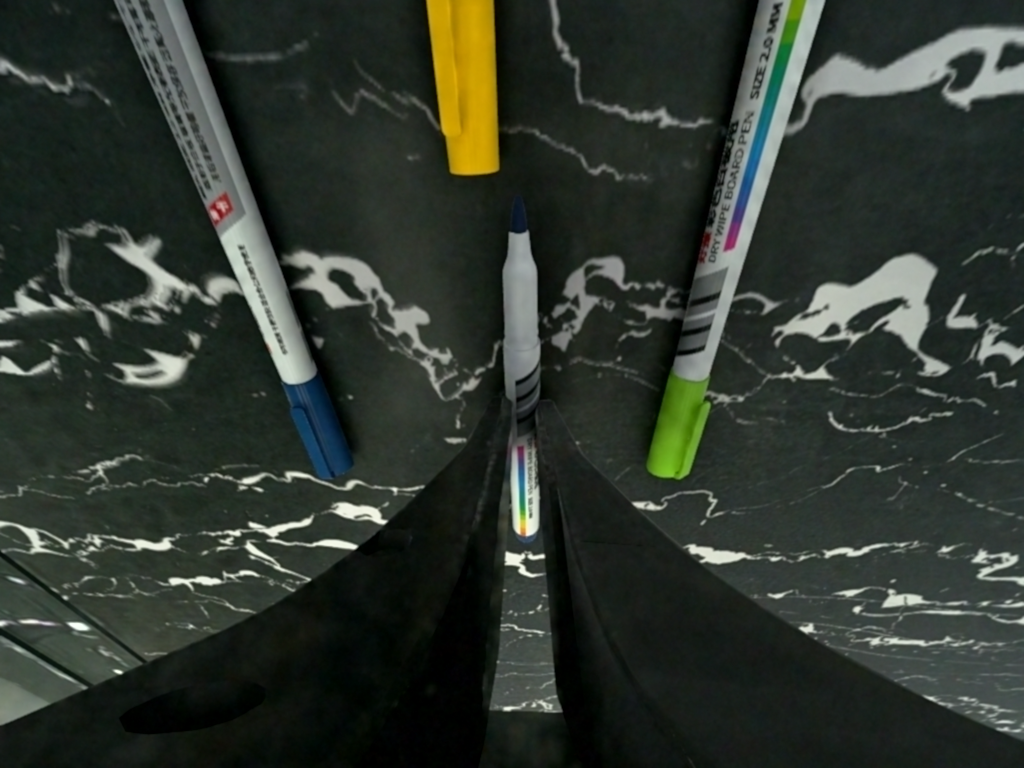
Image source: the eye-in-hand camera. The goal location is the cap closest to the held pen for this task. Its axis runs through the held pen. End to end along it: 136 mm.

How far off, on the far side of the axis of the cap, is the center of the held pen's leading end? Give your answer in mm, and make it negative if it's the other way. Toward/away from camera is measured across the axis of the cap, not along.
-9.5

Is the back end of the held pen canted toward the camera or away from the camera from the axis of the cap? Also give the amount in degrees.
Away, 5 degrees

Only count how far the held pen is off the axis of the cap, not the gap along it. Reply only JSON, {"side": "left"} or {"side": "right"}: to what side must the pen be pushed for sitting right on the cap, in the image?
{"side": "left"}

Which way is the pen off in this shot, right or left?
It's off to the right.
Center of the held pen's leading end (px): [518, 195]
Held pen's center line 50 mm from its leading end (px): [522, 378]
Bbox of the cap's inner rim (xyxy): [453, 167, 495, 174]
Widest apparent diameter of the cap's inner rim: 42 px
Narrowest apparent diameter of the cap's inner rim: 6 px
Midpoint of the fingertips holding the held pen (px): [522, 391]
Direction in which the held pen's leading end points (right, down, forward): [-0.04, -0.76, -0.65]
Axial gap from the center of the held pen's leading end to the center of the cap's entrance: 3.6 mm
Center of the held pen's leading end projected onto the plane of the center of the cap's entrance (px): [517, 175]
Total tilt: 5 degrees
